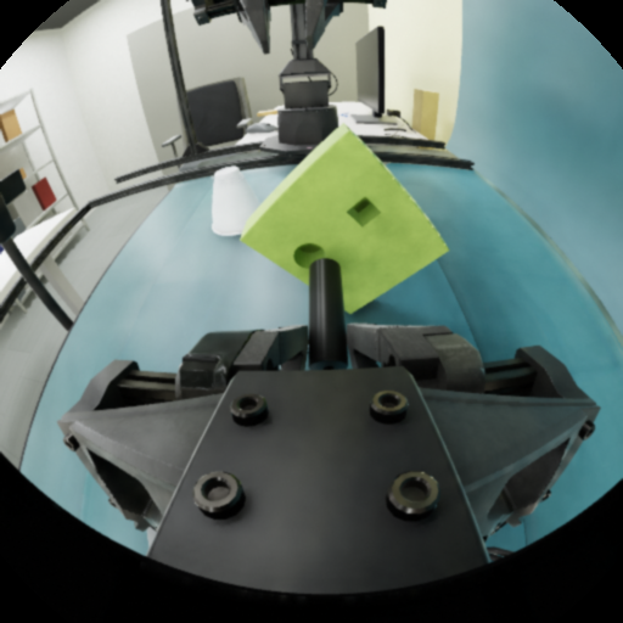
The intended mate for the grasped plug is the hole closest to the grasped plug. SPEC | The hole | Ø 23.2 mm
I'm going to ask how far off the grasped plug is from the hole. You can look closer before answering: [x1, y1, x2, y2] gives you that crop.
[210, 200, 390, 380]
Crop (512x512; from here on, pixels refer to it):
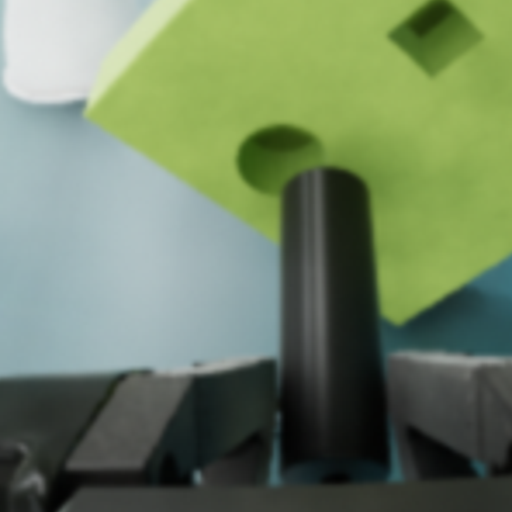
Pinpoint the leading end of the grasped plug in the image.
(325, 196)
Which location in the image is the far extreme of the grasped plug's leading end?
(325, 225)
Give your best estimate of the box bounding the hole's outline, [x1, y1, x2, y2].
[236, 124, 327, 196]
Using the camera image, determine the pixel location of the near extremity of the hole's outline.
(280, 124)
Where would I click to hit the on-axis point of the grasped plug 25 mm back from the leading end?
(328, 279)
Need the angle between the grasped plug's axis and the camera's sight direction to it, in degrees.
48.0
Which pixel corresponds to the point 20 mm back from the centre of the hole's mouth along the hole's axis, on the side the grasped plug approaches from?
(282, 214)
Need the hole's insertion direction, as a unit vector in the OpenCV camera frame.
[0.00, -0.76, 0.65]
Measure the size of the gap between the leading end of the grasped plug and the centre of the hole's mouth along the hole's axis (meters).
0.0123
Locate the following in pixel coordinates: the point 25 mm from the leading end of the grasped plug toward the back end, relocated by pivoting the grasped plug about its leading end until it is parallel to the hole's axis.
(329, 269)
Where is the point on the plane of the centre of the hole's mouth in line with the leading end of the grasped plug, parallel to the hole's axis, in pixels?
(323, 165)
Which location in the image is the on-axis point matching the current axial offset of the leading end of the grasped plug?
(282, 192)
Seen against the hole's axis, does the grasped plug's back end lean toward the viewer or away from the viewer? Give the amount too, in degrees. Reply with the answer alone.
7.8° away
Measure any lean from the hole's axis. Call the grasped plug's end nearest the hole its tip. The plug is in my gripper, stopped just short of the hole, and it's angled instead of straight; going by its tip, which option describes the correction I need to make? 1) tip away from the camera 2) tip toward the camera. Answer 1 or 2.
1
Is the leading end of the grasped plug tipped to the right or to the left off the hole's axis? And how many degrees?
0.4° right
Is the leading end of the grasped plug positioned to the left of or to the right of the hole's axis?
right
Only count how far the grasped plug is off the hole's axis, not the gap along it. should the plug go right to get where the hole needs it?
no
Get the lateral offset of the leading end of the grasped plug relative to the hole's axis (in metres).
0.0105
